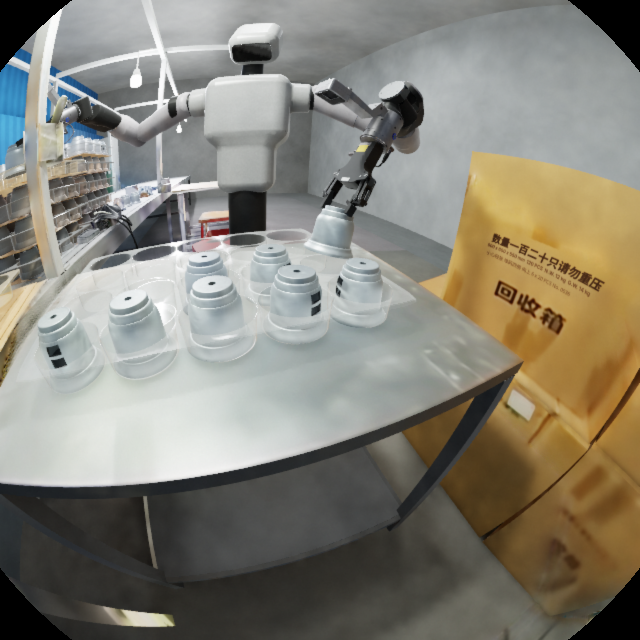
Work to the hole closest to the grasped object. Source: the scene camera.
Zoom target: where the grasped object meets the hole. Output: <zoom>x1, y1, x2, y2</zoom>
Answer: <zoom>270, 190, 370, 290</zoom>
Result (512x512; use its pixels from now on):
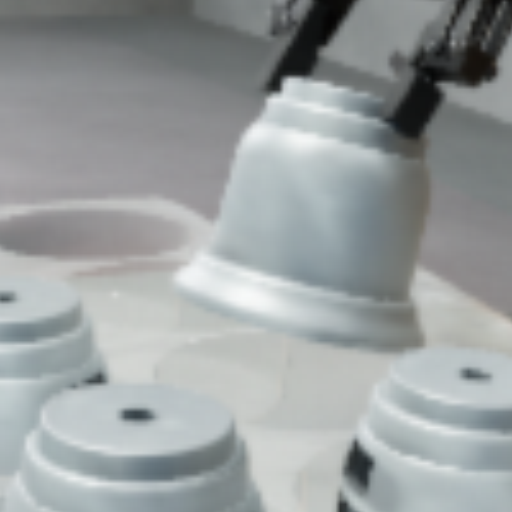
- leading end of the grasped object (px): (297, 317)
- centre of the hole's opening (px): (297, 376)
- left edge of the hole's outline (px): (153, 365)
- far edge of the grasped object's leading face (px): (296, 299)
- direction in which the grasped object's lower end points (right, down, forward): [-0.23, 0.90, 0.38]
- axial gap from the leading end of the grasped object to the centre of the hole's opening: 19.2 mm
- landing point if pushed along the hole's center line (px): (293, 368)
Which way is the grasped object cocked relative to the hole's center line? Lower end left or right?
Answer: left
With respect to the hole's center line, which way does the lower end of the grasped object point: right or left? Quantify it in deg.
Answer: left, 9°
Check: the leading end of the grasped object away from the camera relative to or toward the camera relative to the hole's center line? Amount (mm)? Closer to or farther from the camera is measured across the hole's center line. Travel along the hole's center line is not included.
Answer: Can't tell exactly from this view: somewhere between 3.0 mm away and 26.0 mm away. A closer look or another angle would help.
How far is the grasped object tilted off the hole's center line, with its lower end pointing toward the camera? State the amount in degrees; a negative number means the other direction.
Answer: 9
